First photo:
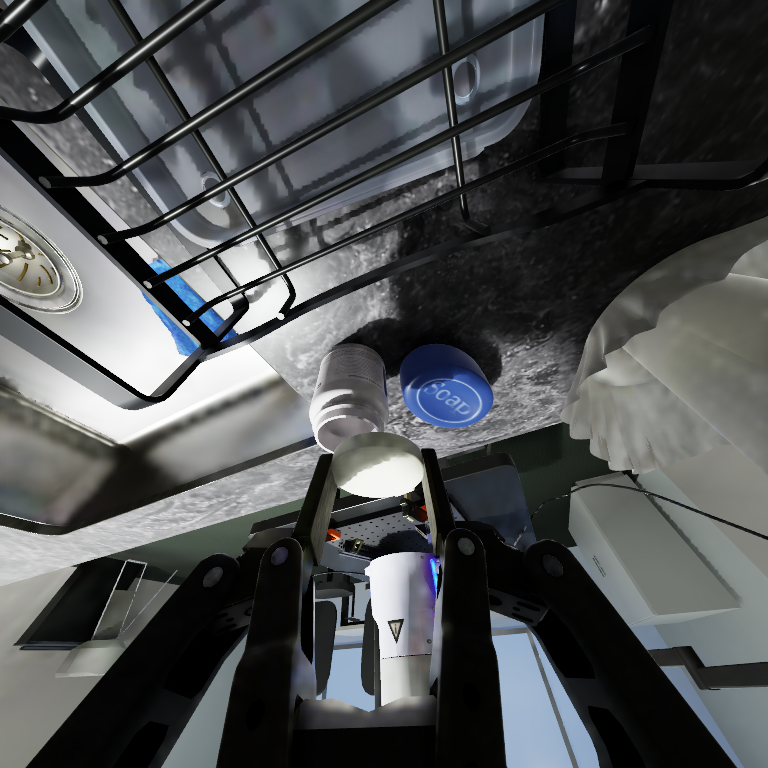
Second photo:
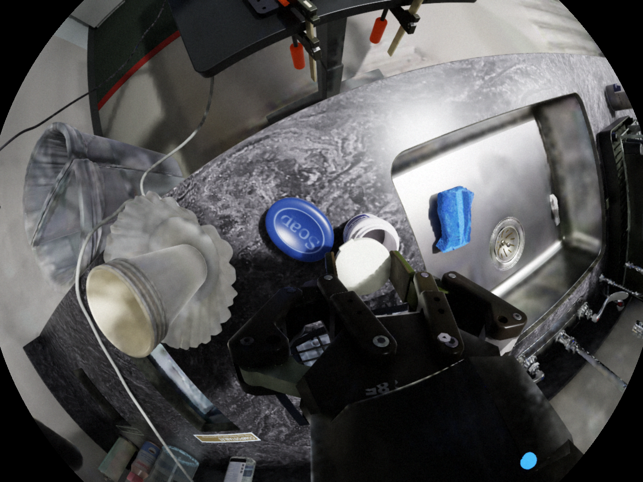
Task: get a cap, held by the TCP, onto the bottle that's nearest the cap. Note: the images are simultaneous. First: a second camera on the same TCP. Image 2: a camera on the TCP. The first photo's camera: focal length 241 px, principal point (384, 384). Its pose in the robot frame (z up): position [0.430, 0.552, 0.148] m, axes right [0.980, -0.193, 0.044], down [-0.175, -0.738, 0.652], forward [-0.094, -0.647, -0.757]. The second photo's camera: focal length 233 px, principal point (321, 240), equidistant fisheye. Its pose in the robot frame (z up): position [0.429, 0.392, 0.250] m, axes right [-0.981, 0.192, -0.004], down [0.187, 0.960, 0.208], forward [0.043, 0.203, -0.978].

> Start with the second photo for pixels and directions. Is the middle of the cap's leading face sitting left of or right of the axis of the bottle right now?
left
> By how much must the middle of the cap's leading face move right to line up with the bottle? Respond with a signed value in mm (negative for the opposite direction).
+16
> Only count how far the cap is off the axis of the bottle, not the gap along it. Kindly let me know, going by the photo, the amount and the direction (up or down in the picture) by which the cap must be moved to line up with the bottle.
Up, 7 mm
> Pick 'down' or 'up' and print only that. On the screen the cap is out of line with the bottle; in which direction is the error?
down
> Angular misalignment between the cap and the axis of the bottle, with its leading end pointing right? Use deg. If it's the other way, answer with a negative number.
-2
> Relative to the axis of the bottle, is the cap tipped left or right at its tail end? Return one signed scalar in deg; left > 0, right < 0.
-2
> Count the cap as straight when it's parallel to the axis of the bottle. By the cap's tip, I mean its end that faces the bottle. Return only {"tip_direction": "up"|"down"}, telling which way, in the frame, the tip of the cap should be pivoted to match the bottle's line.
{"tip_direction": "down"}
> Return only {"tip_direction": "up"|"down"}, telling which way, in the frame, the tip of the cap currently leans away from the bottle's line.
{"tip_direction": "up"}
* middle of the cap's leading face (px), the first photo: (377, 460)
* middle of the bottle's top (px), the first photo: (348, 437)
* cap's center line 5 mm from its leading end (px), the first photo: (377, 470)
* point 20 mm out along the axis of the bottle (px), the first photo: (345, 470)
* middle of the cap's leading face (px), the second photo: (361, 265)
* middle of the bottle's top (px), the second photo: (377, 249)
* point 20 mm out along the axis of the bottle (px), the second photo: (383, 255)
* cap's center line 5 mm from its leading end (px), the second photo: (363, 267)
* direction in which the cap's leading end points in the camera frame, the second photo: [-0.03, -0.25, 0.97]
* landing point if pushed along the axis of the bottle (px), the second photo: (358, 257)
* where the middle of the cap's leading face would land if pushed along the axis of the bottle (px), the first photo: (376, 428)
